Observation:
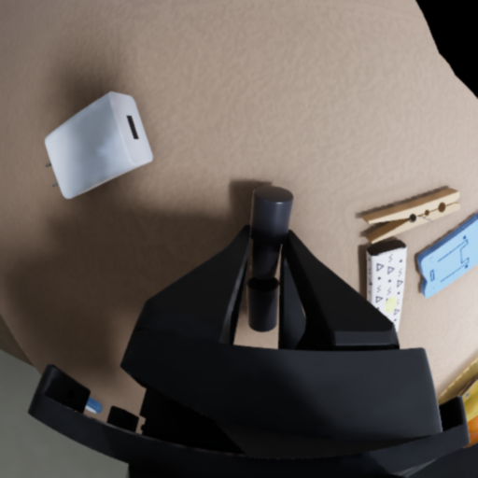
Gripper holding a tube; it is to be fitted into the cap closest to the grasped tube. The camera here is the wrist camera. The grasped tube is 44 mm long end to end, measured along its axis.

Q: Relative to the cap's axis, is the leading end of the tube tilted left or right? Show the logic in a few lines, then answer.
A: Leading end at (263, 271)
30 mm back along its center line: (270, 220)
If it were straight, that would be at (262, 215)
The difference has a component of 7.2 px right
At about 2.17 px/mm, that's 7.2 / 2.17 = 3.3 mm
Its rear end leans asin(3.3 / 30) = 6° that way, so its leading end points left
Answer: left
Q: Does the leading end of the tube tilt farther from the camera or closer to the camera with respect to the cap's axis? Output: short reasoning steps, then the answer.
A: If it were straight, the tube would be seen about 59° from end-on
It's seen about 49° from end-on
Its rear end leans 59 - 49 = 10° closer to the camera, so its leading end points farther from the camera
Answer: farther
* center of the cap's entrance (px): (262, 282)
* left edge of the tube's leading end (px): (250, 270)
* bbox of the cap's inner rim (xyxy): [248, 275, 277, 291]
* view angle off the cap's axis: 56°
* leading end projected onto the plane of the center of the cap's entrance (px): (263, 282)
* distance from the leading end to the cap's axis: 0.2 mm
